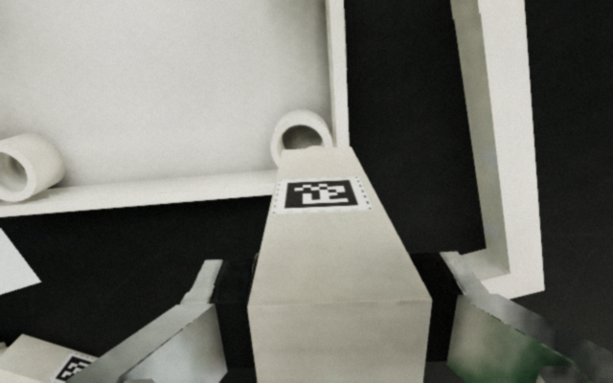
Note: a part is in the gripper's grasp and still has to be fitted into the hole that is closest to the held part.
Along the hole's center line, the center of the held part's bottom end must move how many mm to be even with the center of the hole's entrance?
Hard to tell when looking along the axis: probably 0 to 17 mm. A side view would help.
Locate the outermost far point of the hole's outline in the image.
[302, 170]
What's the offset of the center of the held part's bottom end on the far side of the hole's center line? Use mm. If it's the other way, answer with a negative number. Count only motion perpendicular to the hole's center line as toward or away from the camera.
+7.9
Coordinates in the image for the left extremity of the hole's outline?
[277, 149]
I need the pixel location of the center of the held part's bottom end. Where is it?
[316, 163]
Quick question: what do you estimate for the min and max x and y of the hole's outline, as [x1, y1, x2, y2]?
[277, 124, 324, 169]
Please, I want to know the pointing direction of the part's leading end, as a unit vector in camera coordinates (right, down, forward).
[-0.01, -0.37, 0.93]
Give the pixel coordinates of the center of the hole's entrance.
[300, 148]
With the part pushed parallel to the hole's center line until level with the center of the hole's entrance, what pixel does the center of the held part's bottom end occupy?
[315, 161]
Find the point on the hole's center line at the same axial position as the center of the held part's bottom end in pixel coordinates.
[300, 150]
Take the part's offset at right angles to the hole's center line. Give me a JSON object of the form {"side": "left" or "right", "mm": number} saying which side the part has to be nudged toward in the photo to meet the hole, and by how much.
{"side": "left", "mm": 7.5}
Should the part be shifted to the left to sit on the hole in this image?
Yes
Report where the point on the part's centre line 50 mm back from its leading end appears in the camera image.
[320, 202]
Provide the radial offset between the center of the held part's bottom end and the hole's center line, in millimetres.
10.9 mm
